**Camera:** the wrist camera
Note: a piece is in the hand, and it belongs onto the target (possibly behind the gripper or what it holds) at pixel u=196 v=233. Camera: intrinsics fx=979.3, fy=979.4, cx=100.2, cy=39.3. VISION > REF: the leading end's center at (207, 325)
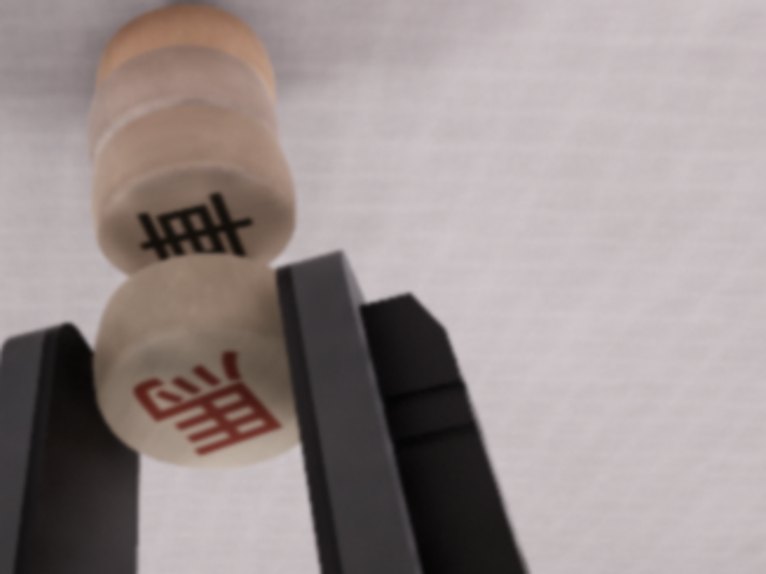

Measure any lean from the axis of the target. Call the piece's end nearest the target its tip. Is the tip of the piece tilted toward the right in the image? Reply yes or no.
yes
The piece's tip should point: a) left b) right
a
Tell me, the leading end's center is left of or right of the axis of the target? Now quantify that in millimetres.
0.0 mm
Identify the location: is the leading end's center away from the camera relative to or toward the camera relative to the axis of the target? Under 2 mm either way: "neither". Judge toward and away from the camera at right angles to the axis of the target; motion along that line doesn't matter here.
away
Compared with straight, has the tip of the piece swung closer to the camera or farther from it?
farther
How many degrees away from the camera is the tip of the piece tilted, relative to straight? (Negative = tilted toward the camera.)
8°
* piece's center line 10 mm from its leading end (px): (211, 401)
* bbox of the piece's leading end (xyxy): [99, 248, 316, 393]
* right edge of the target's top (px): (298, 223)
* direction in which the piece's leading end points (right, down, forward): [0.05, -0.55, 0.83]
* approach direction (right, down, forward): [-0.02, -0.65, 0.76]
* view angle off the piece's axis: 50°
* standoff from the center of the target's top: 10.9 mm
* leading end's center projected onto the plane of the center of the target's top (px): (197, 247)
